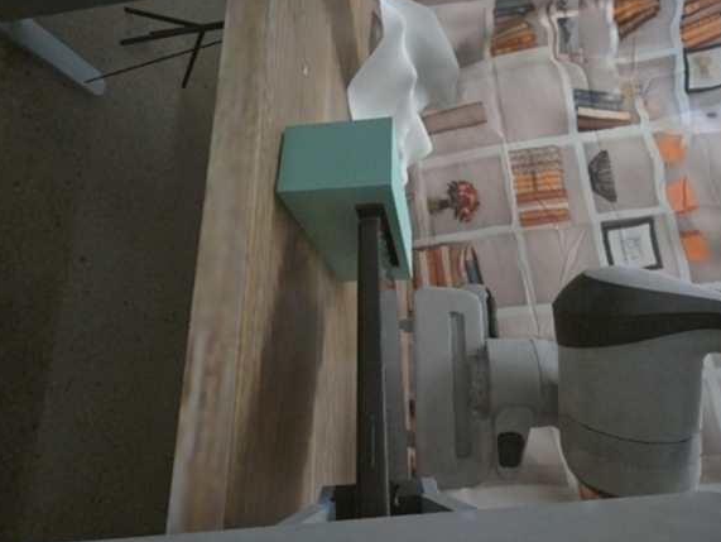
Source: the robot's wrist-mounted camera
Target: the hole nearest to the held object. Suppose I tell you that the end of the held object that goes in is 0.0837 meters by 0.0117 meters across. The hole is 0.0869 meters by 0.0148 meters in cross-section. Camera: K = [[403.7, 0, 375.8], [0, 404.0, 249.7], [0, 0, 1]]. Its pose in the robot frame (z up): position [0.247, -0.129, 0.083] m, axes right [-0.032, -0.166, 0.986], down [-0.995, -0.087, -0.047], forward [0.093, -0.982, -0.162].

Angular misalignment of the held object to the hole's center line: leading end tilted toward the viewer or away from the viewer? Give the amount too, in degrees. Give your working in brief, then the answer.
If it were straight, the held object would be seen about 68° from end-on
It's seen about 53° from end-on
Its rear end leans 68 - 53 = 15° toward the viewer, so its leading end points away from the viewer
So: 15° away

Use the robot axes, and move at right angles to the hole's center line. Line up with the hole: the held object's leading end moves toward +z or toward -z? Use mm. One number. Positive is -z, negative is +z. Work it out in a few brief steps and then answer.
Move to the right ≈ 0.4 mm, along [-0.05, -0.16, 0.99]
Move away from the viewer ≈ 3.0 mm, along [-0.31, -0.94, -0.17]
z: 0.4 × 0.99 + 3.0 × -0.17 = -0.1 mm
So: 0.1

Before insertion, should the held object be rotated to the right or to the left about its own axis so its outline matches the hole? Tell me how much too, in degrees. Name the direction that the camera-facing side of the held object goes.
1° right

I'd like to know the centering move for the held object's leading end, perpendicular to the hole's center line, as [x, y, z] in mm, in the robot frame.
[-0.9, -2.9, -0.1]

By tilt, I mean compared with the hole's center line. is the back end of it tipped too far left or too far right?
right

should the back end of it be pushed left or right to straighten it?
left

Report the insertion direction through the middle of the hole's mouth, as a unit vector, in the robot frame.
[0.95, -0.31, 0.00]

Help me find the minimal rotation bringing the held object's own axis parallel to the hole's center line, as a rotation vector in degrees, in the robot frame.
[-2, -5, 14]
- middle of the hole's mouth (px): (380, 241)
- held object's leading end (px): (379, 255)
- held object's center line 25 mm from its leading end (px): (381, 290)
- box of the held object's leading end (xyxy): [359, 214, 396, 287]
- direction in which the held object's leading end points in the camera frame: [-0.02, -0.79, 0.61]
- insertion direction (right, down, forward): [0.02, -0.92, 0.39]
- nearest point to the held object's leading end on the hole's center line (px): (380, 257)
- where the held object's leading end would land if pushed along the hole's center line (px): (380, 239)
